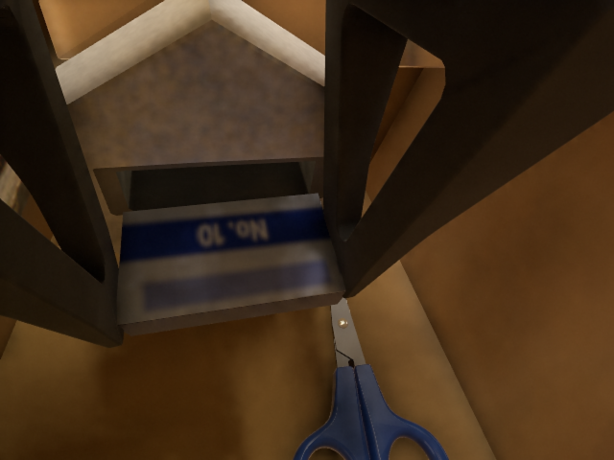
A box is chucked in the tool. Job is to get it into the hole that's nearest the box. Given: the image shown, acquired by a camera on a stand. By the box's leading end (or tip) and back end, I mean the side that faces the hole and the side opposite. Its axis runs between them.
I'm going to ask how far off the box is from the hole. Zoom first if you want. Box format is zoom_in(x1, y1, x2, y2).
zoom_in(60, 60, 430, 430)
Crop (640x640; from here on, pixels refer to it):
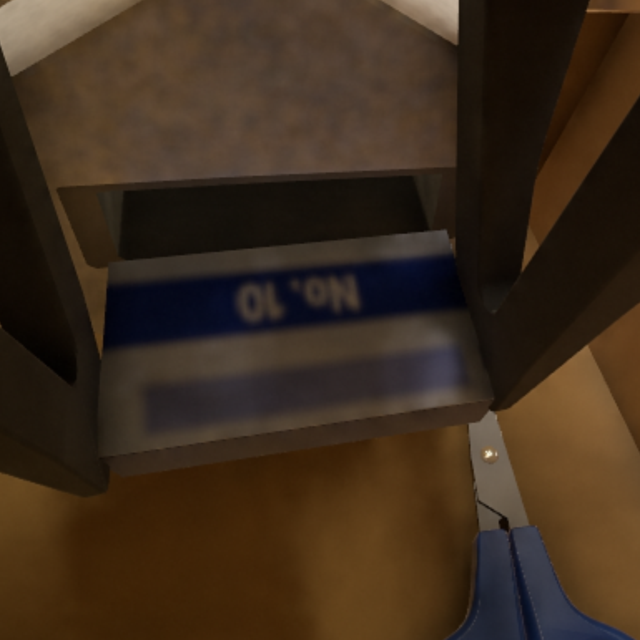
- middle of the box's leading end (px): [287, 264]
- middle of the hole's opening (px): [281, 216]
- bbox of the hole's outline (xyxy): [95, 171, 442, 260]
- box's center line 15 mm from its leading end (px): [298, 354]
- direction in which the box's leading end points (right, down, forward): [-0.19, -0.90, 0.40]
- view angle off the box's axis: 62°
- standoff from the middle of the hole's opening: 8.5 mm
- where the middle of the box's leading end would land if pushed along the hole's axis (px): [282, 225]
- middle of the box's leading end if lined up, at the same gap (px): [286, 254]

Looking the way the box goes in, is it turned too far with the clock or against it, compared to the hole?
Against it

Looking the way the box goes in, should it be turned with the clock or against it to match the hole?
With it

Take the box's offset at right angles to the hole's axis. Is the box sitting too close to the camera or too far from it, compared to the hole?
Too far

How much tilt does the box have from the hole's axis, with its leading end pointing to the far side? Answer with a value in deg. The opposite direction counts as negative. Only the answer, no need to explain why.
-14
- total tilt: 14°
